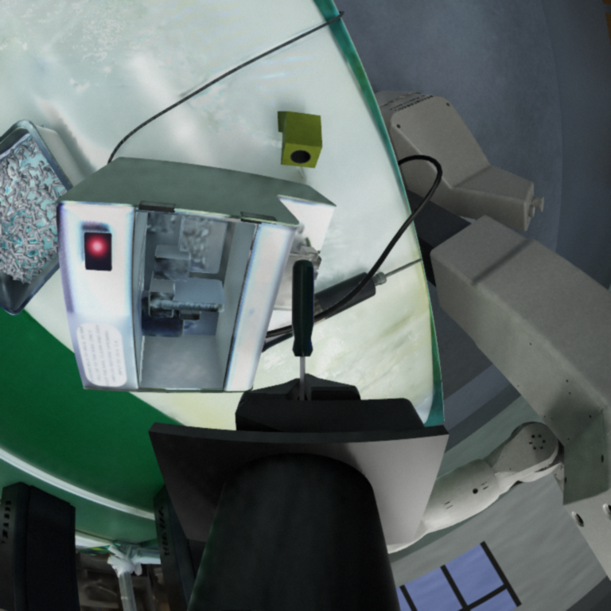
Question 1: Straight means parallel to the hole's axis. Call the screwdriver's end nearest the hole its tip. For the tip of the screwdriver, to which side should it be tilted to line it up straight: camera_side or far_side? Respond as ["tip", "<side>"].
["tip", "far_side"]

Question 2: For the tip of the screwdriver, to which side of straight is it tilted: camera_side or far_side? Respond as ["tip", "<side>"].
["tip", "camera_side"]

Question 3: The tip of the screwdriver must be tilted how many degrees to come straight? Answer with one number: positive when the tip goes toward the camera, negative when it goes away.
-10°

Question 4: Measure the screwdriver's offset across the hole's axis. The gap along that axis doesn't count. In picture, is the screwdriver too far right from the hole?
Yes

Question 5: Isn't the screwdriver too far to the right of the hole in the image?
Yes

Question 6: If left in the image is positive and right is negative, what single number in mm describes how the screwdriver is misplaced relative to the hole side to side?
-1.7 mm
